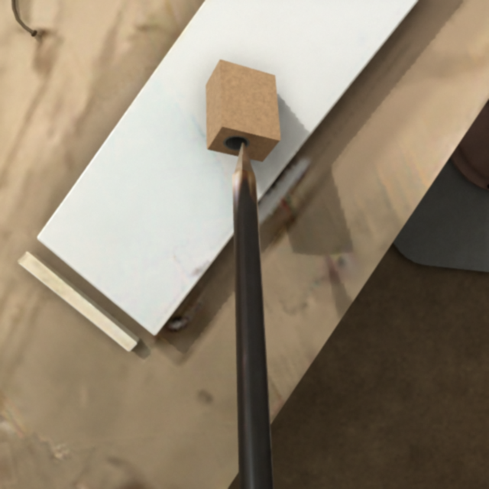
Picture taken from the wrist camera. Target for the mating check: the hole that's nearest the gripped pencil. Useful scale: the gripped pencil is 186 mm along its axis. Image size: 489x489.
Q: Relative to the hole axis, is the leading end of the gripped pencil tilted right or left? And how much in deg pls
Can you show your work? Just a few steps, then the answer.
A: Leading end at [243, 143]
50 mm back along its center line: [247, 271]
If it were straight, that would be at [250, 285]
The difference has a component of 1.7 px left
At about 3.56 px/mm, that's 1.7 / 3.56 = 0.5 mm
Its back end leans asin(0.5 / 50) = 1° that way, so its leading end points right
Answer: right, 1°

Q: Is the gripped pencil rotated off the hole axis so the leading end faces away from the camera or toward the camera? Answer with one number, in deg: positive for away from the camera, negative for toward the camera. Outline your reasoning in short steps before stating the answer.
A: If it were straight, the gripped pencil would be seen about 54° from end-on
It's seen about 44° from end-on
Its back end leans 54 - 44 = 10° toward the camera, so its leading end points away from the camera
Answer: 10
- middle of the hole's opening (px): [236, 143]
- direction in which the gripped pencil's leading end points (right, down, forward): [-0.03, -0.81, 0.59]

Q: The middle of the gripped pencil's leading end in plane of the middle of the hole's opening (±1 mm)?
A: yes
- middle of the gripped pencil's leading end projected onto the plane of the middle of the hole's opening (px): [243, 142]
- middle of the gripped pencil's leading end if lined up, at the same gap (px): [236, 143]
